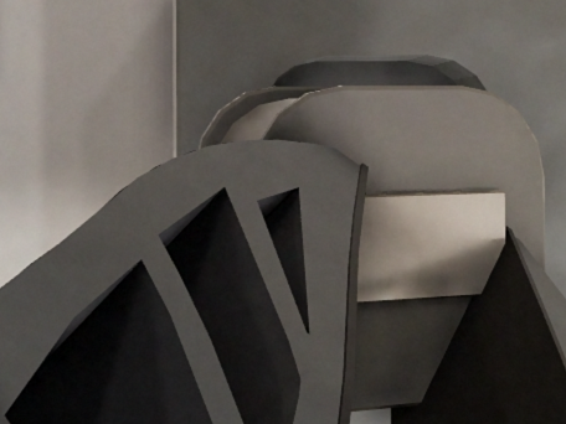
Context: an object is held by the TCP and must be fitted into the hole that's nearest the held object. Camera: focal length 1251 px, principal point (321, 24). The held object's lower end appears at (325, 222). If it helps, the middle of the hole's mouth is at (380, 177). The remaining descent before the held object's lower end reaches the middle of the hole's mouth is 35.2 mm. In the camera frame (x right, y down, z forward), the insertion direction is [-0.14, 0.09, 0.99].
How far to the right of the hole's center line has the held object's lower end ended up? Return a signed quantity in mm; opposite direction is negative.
-12.2
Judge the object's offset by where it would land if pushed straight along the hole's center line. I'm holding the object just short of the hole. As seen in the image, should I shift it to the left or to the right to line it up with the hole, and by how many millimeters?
To the right, 12.2 mm
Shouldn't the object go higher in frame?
Yes
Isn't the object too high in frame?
No
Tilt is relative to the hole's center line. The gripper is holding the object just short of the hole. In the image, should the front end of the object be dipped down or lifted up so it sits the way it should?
down
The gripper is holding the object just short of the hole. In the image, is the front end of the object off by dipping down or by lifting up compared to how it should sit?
up
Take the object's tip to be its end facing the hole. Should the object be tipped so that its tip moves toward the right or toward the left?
Its tip should move toward the right.
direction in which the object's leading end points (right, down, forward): [-0.33, 0.05, 0.94]
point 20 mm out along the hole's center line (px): (413, 183)
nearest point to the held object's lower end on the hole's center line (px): (445, 188)
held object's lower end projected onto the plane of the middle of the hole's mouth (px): (286, 203)
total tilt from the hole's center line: 12°
